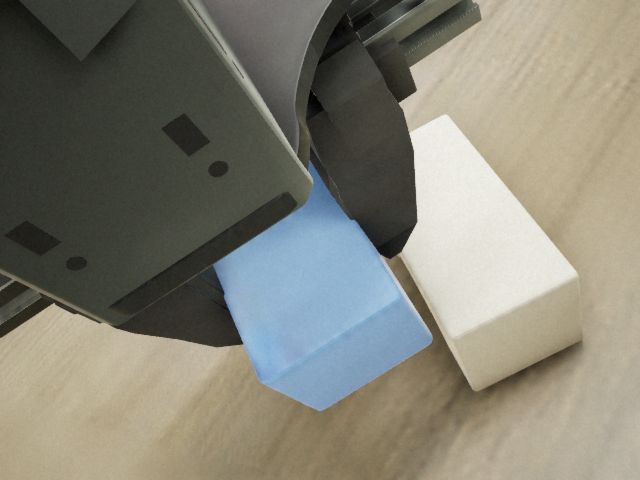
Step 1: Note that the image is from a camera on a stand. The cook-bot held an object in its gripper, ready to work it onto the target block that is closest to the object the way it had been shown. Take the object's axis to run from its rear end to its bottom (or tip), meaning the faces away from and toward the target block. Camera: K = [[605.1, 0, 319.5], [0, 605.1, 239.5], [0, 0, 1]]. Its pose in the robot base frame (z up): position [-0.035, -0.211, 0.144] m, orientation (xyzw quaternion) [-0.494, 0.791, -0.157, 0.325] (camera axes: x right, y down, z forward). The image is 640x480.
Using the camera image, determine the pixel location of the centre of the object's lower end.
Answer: (316, 267)

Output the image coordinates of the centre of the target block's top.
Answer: (448, 210)

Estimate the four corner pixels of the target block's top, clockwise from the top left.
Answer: (349, 162), (446, 110), (581, 274), (449, 340)

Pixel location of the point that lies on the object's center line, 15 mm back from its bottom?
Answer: (290, 241)

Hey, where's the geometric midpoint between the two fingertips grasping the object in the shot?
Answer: (304, 253)

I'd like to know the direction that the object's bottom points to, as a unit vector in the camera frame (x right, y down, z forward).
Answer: [0.36, 0.41, 0.84]

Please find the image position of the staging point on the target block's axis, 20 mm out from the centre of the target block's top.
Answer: (429, 153)

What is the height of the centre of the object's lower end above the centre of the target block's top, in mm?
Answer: 7

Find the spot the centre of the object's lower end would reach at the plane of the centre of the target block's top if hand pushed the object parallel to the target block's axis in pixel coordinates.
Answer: (326, 282)

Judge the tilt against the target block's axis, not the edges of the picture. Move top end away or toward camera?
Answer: away

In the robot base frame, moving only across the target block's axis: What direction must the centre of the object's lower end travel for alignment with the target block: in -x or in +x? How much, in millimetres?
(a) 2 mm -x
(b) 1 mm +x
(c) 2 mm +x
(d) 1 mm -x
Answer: c

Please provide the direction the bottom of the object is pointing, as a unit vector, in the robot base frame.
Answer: [0.17, -0.07, -0.98]

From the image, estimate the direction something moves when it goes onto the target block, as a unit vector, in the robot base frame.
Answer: [0.00, 0.00, -1.00]

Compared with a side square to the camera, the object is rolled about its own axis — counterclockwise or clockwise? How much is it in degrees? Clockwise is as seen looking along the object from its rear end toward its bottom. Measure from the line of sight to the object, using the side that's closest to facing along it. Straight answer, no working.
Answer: 13 degrees clockwise

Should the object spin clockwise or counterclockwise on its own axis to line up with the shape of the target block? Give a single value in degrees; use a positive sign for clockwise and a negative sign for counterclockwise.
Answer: 4

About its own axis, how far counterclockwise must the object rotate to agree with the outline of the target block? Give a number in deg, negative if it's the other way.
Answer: -4

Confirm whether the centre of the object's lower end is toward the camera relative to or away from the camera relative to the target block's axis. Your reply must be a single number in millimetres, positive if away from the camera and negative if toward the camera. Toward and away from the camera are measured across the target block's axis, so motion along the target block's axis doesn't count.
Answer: -4

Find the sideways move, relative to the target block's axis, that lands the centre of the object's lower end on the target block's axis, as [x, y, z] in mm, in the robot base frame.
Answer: [2.5, -33.8, 0.0]

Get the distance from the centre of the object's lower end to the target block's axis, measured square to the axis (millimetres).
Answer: 34
